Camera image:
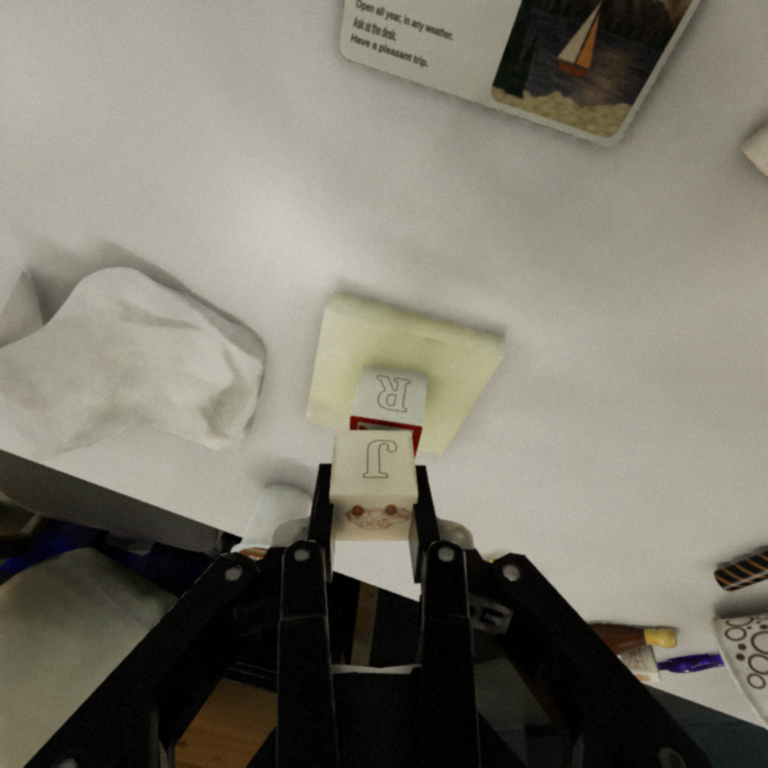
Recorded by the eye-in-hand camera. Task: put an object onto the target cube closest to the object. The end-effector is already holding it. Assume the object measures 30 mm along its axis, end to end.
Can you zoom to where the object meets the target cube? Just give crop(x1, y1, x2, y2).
crop(270, 350, 450, 530)
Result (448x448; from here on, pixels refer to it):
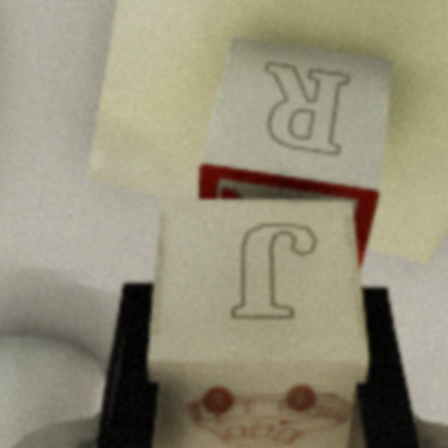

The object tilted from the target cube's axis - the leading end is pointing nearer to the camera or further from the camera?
further

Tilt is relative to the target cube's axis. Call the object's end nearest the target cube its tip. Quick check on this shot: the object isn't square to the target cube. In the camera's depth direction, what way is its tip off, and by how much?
Away from the camera, 7°

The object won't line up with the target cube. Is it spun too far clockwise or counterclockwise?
It's spun 3° too far counterclockwise.

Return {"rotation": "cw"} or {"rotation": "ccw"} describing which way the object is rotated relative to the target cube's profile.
{"rotation": "ccw"}

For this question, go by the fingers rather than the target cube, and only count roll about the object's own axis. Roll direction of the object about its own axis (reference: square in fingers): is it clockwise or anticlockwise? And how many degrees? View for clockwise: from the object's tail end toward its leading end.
0°

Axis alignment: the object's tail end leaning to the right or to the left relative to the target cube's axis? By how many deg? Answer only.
9° right

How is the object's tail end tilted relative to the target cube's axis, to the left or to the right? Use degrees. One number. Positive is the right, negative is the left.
+9

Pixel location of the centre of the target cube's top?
[281, 231]

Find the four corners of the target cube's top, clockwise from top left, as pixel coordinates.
[198, 161], [381, 190], [356, 294], [193, 267]

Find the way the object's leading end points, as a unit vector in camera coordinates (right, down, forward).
[-0.03, -0.63, 0.78]

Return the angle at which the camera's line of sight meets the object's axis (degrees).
48

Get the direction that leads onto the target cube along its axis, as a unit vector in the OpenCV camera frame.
[0.13, -0.70, 0.70]

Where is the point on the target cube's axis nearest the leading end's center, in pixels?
[276, 261]

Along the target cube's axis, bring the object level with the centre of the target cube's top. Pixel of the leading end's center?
[260, 229]
